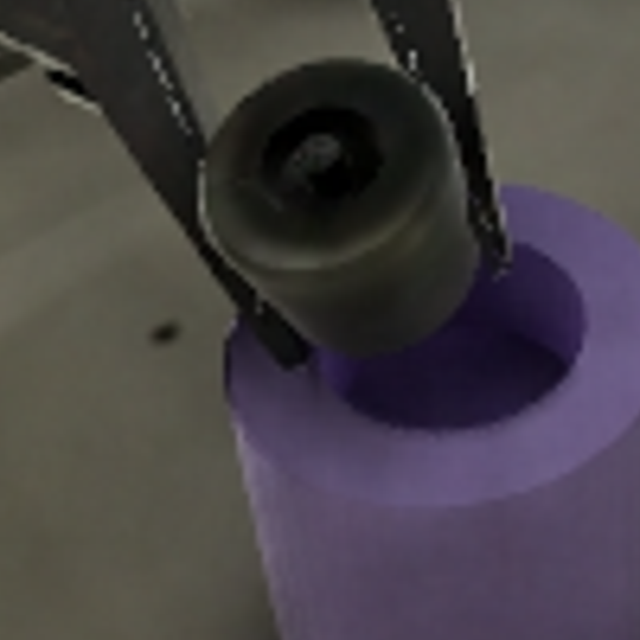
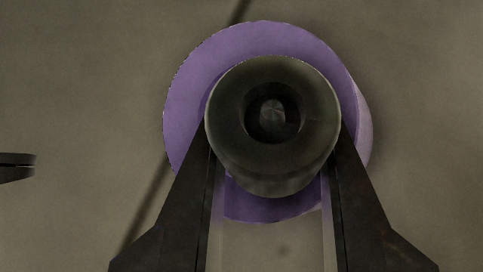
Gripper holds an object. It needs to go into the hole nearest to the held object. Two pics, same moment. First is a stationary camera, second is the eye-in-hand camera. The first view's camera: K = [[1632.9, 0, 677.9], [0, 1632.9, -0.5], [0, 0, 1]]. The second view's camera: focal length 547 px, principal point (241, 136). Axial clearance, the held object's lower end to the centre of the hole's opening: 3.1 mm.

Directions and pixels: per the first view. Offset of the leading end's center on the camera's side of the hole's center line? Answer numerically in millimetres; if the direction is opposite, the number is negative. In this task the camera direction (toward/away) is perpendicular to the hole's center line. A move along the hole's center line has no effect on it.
-5.2

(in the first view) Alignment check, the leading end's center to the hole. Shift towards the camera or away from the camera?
Towards

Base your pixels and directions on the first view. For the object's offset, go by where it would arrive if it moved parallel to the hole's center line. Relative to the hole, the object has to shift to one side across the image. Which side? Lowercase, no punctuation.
right

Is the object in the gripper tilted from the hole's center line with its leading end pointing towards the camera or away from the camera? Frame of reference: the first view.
Away

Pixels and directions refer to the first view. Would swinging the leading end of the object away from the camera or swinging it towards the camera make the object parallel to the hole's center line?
Towards

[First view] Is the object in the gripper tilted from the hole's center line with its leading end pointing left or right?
Right

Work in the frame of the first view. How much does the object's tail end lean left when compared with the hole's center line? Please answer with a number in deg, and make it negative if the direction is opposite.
+11

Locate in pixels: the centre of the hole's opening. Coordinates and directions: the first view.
(452, 326)

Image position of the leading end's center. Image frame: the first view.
(383, 268)

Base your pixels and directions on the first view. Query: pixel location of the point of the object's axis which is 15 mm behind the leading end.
(334, 183)

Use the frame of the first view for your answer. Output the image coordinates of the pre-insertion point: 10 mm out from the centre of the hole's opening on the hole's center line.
(443, 241)

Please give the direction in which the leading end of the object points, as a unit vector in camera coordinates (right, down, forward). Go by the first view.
[0.11, 0.58, 0.80]

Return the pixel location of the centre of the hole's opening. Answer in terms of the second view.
(254, 120)

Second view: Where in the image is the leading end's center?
(272, 151)

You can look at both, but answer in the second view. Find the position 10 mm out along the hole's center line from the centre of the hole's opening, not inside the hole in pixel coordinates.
(238, 114)

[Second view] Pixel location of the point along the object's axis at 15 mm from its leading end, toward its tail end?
(272, 121)

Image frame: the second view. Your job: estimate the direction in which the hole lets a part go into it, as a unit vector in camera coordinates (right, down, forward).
[0.30, 0.07, 0.95]

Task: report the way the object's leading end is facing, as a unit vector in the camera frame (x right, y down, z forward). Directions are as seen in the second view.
[0.06, 0.33, 0.94]

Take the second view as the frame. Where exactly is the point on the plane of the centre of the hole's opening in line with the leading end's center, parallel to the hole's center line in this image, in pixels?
(276, 152)

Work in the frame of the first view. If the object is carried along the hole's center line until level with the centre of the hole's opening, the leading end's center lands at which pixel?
(386, 293)
